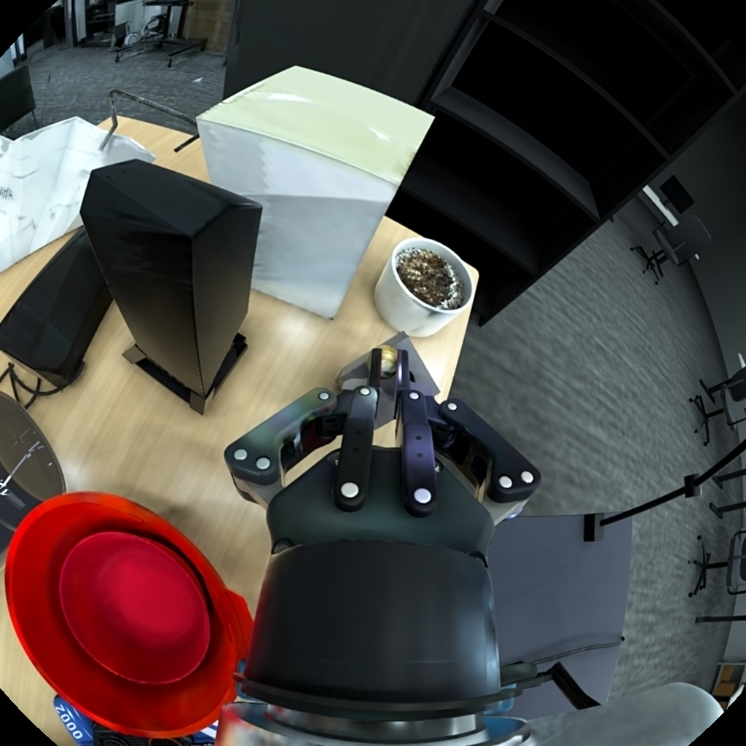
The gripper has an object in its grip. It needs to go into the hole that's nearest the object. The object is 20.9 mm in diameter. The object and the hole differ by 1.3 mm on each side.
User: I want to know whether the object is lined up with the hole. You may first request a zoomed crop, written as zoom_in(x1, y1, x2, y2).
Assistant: zoom_in(310, 300, 470, 460)
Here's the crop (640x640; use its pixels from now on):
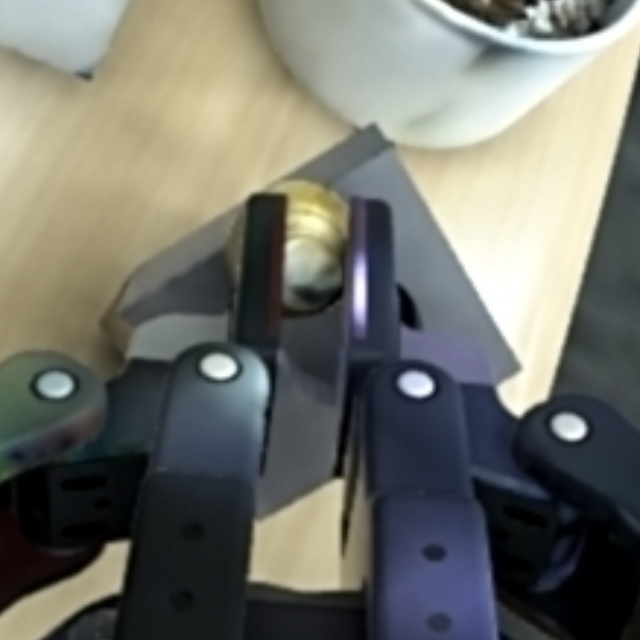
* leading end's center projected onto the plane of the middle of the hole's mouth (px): (294, 246)
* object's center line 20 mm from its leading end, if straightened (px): (297, 279)
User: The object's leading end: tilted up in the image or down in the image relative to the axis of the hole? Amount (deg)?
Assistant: down, 5°
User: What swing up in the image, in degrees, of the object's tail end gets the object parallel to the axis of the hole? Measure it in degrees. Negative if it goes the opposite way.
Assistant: -5
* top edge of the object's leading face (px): (295, 181)
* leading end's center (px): (294, 249)
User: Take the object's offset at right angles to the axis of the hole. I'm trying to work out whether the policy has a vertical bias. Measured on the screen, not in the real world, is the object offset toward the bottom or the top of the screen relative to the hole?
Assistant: Top
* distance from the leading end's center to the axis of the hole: 17.1 mm
